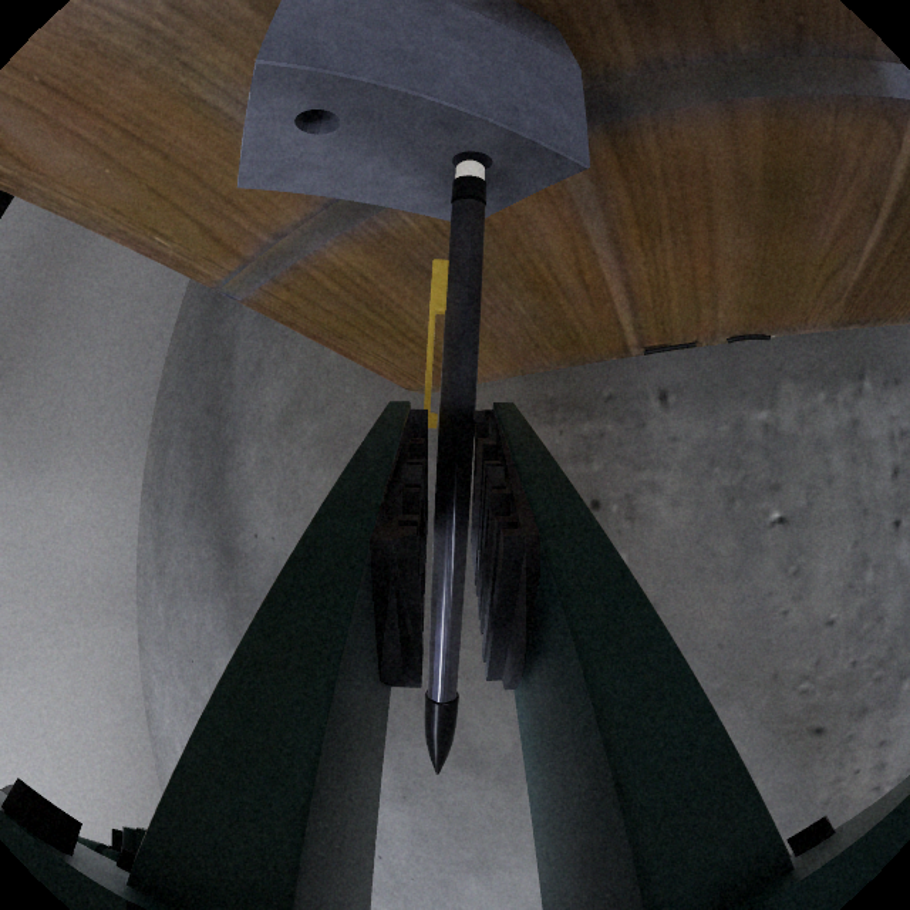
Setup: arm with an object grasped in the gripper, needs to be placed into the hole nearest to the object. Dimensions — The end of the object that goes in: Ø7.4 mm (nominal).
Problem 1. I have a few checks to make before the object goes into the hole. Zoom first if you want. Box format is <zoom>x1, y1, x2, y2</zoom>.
<zoom>400, 110, 550, 260</zoom>
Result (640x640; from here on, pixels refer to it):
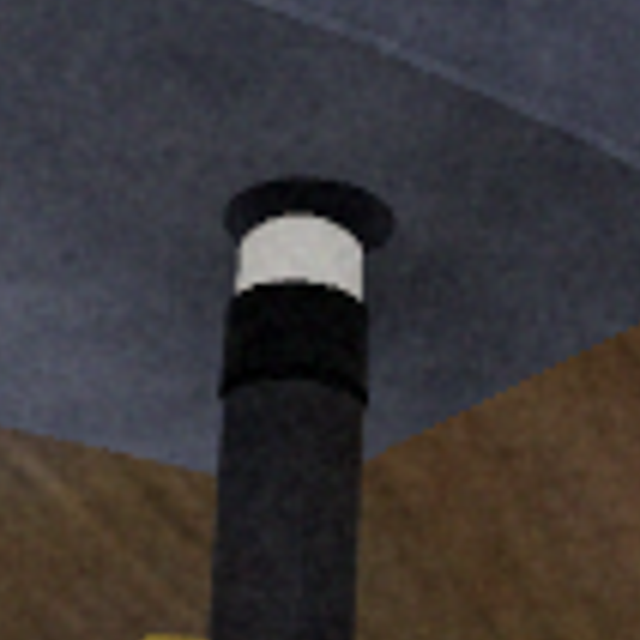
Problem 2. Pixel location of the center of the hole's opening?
[308, 221]
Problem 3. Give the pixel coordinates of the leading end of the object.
[301, 240]
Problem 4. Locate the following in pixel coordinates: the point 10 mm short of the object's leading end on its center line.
[293, 397]
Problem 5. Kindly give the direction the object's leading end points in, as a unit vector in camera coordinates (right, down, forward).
[0.05, -0.99, -0.11]
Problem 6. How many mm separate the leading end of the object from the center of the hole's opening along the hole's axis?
2.2 mm
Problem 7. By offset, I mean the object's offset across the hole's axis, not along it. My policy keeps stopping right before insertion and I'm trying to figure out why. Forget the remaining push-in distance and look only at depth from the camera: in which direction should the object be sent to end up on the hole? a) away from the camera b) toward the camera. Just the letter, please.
a
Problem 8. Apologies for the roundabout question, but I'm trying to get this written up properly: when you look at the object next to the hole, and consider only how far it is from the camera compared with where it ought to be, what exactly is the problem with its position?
It's too close to the camera
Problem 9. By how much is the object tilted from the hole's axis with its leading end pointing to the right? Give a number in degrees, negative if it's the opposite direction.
0
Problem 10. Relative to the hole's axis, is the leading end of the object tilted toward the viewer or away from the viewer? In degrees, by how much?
3 degrees away
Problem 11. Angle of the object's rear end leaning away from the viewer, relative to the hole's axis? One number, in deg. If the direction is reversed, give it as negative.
-3
